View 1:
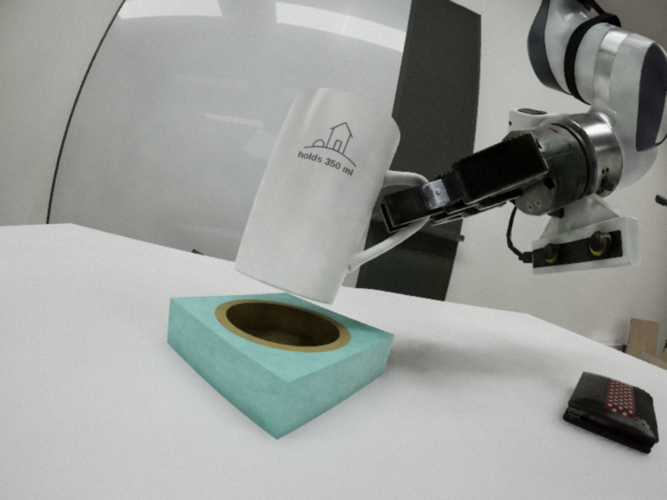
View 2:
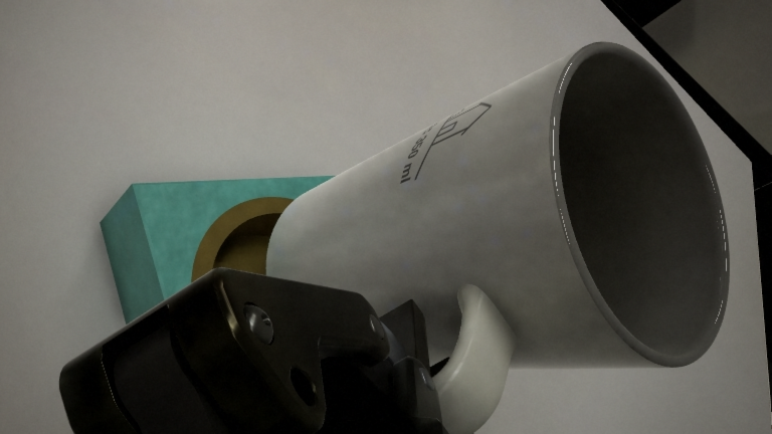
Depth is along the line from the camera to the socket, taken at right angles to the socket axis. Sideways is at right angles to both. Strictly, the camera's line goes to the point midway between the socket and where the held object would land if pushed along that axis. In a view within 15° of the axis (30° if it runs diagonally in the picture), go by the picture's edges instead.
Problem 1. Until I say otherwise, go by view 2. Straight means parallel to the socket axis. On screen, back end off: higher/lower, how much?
Lower, 12°

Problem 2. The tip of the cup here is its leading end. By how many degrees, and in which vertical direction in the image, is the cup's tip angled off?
12° up

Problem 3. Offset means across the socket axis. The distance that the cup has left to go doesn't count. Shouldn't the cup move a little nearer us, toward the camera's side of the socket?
Yes
